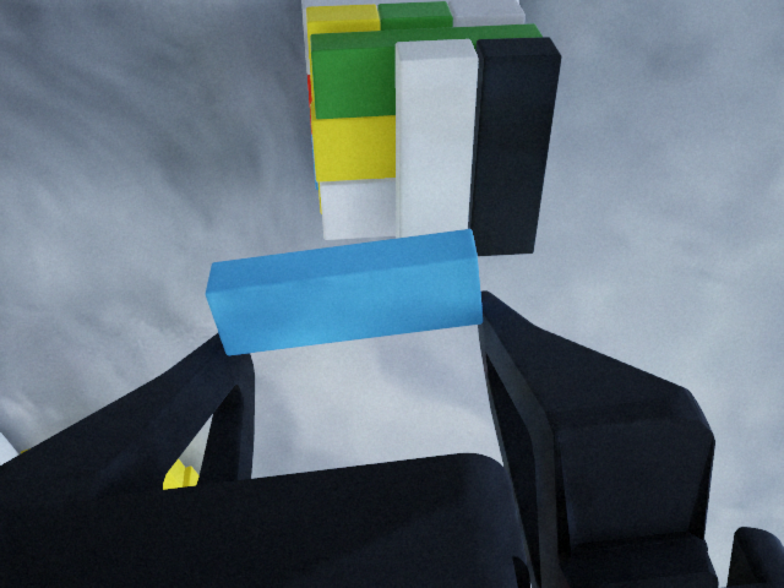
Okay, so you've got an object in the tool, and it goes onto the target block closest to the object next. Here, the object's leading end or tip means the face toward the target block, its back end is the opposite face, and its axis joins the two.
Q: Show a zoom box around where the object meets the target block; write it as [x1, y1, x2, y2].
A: [70, 10, 480, 420]
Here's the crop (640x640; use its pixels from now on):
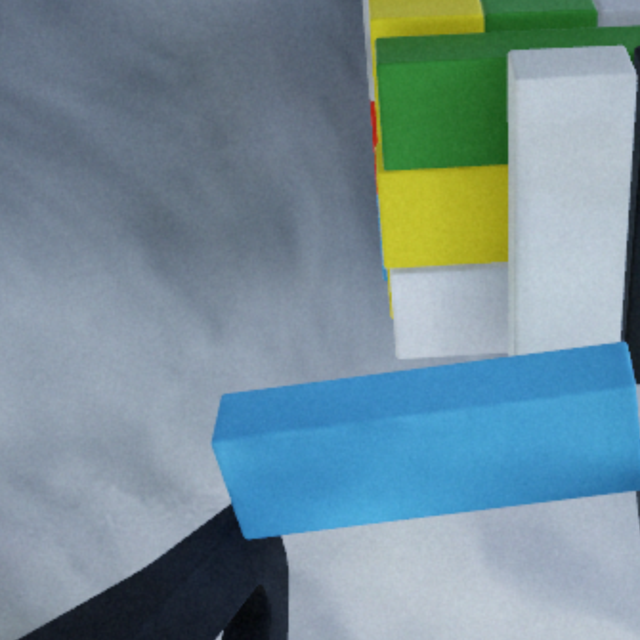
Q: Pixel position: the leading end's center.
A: (432, 417)
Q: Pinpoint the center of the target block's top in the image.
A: (444, 219)
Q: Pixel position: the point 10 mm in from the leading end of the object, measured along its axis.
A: (432, 467)
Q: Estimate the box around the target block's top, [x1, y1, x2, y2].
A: [373, 164, 510, 272]
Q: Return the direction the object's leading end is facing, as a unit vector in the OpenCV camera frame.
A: [-0.04, -0.62, 0.78]
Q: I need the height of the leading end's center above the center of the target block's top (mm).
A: 39
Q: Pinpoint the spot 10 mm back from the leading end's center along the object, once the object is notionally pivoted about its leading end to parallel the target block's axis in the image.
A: (437, 467)
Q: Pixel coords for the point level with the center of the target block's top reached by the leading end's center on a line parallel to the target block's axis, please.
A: (418, 257)
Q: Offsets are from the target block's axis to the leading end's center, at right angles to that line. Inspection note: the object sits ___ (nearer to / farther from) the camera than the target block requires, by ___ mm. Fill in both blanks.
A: Farther from, 6 mm
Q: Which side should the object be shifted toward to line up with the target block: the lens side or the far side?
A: the lens side
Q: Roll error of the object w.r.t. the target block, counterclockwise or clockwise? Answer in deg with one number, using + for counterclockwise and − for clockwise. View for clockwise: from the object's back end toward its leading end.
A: 6.5
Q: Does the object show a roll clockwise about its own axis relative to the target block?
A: No
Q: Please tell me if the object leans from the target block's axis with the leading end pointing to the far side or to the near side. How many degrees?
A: 1.0° to the far side
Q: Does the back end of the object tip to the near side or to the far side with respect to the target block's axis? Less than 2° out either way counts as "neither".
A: neither
